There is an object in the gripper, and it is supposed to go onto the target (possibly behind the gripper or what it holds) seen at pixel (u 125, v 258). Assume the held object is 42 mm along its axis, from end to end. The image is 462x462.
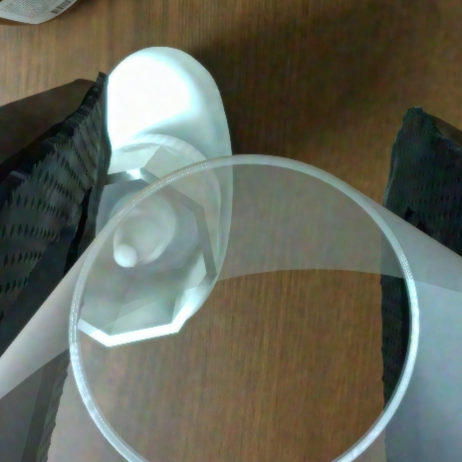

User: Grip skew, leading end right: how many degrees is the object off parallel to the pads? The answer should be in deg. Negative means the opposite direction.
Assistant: +1

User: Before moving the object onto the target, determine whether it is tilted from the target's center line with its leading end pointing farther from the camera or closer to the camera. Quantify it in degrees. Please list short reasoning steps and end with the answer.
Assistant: If it were straight, the object would be seen about 23° from end-on
It's seen about 21° from end-on
Its rear end leans 23 - 21 = 2° closer to the camera, so its leading end points farther from the camera
=> 2 degrees farther

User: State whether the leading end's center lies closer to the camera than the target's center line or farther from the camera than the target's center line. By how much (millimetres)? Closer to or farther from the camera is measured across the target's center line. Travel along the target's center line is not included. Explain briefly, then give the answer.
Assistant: Leading end at (248, 328), target at (125, 258)
Gap along the axis ≈ 31.7 mm
Pushed straight on, it lands at (237, 235)
Its miss has a component of 42.3 px closer to the camera
Scale that way ≈ 7.05 px/mm
Offset = 42.3 / 7.05 = 6.0 mm
=> 6.0 mm closer

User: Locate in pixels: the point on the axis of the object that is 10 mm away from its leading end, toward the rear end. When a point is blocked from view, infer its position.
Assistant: (257, 378)

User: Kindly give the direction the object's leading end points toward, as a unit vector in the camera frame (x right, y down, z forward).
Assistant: [-0.09, -0.06, 0.99]

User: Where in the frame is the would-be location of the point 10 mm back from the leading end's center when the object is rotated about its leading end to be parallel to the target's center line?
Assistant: (256, 385)

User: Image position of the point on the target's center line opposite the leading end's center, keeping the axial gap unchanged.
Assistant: (71, 365)
